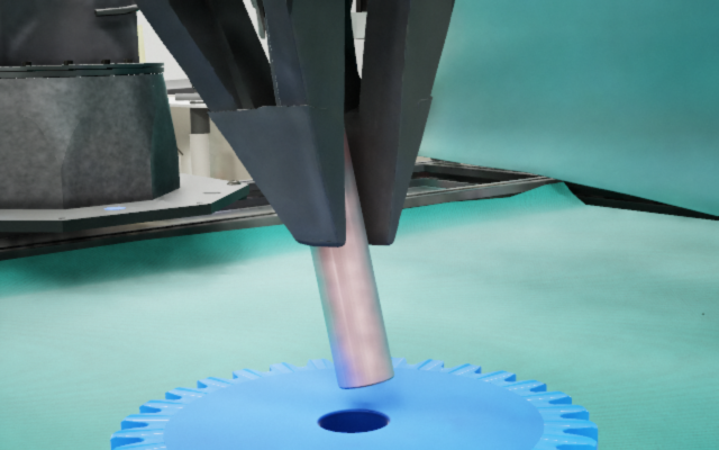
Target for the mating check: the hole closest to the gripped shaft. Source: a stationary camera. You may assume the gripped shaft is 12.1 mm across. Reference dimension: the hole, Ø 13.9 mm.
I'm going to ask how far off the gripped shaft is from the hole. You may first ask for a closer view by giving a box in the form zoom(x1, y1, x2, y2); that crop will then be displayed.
zoom(220, 130, 540, 450)
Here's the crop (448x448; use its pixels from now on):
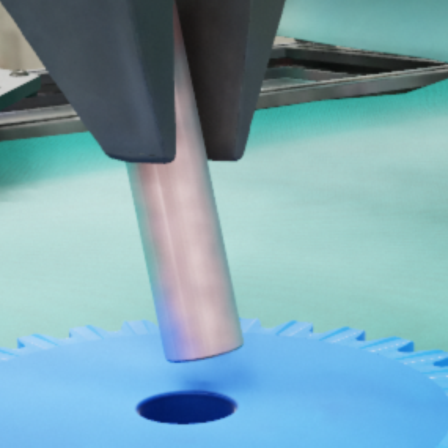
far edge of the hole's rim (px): [186, 391]
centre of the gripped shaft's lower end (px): [205, 352]
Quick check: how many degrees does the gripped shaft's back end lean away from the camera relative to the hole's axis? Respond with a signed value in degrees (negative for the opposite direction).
8
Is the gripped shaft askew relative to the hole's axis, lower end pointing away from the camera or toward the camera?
toward
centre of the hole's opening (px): [186, 406]
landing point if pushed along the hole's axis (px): [206, 389]
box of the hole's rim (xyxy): [139, 391, 234, 422]
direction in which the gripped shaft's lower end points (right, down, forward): [0.20, 0.98, 0.03]
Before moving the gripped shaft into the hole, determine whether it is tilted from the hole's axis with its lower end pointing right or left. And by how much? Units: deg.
right, 10°
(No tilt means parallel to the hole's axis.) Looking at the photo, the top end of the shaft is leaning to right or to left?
left
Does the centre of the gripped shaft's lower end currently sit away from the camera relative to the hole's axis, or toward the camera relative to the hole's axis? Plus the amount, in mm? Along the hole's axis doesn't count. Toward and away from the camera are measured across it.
away, 8 mm
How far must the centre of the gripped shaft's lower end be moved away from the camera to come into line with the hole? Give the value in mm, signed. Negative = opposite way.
-8
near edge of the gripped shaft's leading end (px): [204, 359]
